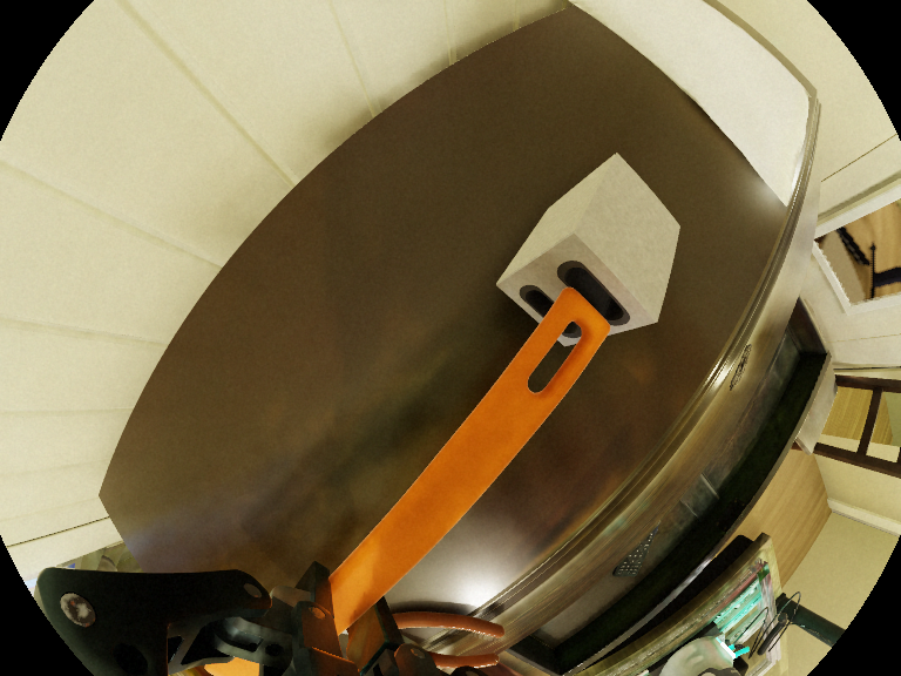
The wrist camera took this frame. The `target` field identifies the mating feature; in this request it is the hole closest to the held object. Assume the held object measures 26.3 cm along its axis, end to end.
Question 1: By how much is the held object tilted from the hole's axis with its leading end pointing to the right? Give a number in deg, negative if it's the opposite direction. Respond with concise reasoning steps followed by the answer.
Leading end at (590, 305)
50 mm back along its center line: (496, 434)
If it were straight, that would be at (517, 446)
The difference has a component of 25.2 px to the left
At about 3.52 px/mm, that's 25.2 / 3.52 = 7.2 mm
Its back end leans asin(7.2 / 50) = 8° that way, so its leading end points to the right
Answer: 8
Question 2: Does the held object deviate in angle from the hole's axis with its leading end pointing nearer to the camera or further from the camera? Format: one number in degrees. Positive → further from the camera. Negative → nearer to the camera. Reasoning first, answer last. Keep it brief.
If it were straight, the held object would be seen about 53° from end-on
It's seen about 69° from end-on
Its back end leans 69 - 53 = 16° further from the camera, so its leading end points nearer to the camera
Answer: -16
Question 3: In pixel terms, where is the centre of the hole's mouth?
(594, 295)
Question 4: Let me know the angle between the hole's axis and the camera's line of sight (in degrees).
51
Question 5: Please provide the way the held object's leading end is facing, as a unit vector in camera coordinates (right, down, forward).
[0.61, -0.79, 0.05]
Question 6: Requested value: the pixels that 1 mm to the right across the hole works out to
3.0
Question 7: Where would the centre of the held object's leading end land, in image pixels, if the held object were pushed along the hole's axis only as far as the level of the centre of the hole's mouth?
(595, 296)
